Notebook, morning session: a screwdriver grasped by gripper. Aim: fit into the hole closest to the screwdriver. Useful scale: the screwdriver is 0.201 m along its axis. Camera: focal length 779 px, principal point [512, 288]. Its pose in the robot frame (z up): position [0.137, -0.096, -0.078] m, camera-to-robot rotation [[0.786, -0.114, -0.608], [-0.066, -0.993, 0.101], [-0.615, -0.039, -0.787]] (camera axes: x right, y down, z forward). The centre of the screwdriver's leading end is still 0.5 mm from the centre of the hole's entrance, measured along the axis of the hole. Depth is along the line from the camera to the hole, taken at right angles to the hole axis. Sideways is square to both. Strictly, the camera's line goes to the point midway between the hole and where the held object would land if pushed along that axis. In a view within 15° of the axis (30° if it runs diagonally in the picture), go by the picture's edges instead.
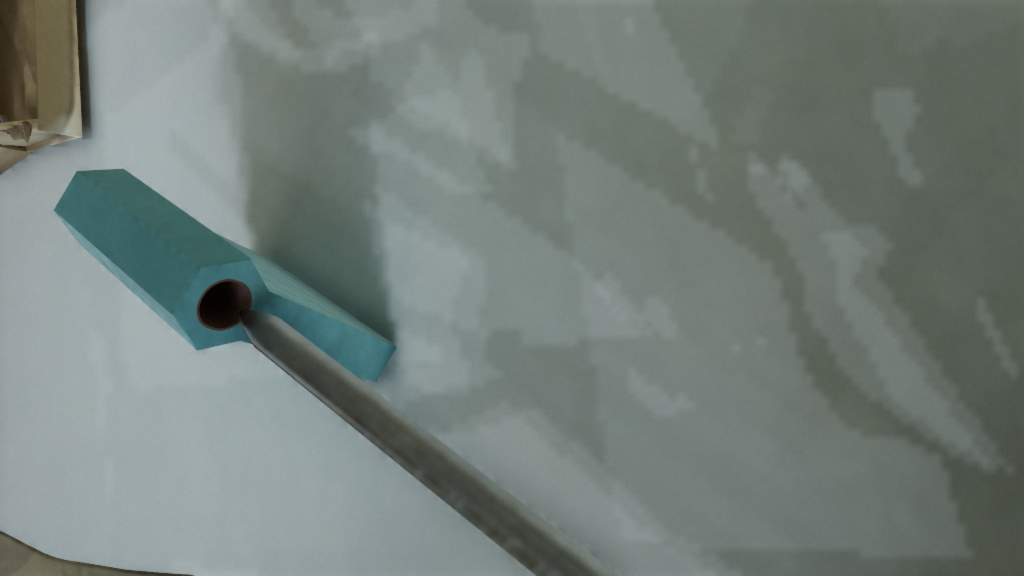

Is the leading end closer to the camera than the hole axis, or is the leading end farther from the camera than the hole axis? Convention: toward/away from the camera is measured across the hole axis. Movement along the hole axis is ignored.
Farther
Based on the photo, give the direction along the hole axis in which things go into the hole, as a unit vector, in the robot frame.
[-0.87, 0.49, 0.00]
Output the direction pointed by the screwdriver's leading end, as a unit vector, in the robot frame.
[-0.85, 0.53, 0.06]
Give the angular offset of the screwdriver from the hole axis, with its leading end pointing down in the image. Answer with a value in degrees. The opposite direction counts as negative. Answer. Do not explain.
0
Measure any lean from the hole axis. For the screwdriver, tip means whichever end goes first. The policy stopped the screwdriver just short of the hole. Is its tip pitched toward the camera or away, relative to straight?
Its tip is pitched toward the camera.
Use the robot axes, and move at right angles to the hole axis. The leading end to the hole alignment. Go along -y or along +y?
+y
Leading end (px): [242, 313]
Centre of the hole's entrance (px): [225, 305]
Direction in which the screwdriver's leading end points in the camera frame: [-0.74, -0.43, 0.52]
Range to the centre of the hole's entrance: 13.8 cm
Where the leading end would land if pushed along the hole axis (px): [241, 311]
